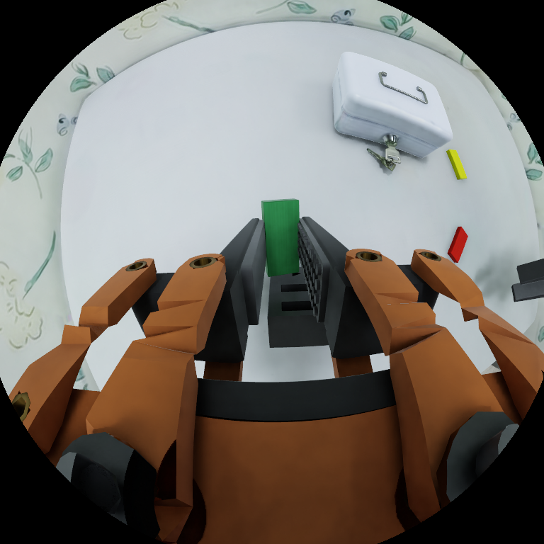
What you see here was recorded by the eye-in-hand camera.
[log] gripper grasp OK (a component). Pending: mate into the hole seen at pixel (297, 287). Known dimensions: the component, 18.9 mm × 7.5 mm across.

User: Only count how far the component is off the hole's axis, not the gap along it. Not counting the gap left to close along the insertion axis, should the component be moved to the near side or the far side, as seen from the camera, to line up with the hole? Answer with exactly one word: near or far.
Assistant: near
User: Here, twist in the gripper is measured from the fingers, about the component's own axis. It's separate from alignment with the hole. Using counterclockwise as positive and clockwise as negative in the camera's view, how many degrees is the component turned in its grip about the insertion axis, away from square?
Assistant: +14°
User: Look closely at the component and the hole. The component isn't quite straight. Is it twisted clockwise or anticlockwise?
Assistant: anticlockwise
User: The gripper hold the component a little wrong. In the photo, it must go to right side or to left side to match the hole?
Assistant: Right side
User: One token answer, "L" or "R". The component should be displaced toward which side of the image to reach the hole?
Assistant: R
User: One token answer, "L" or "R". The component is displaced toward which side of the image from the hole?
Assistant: L
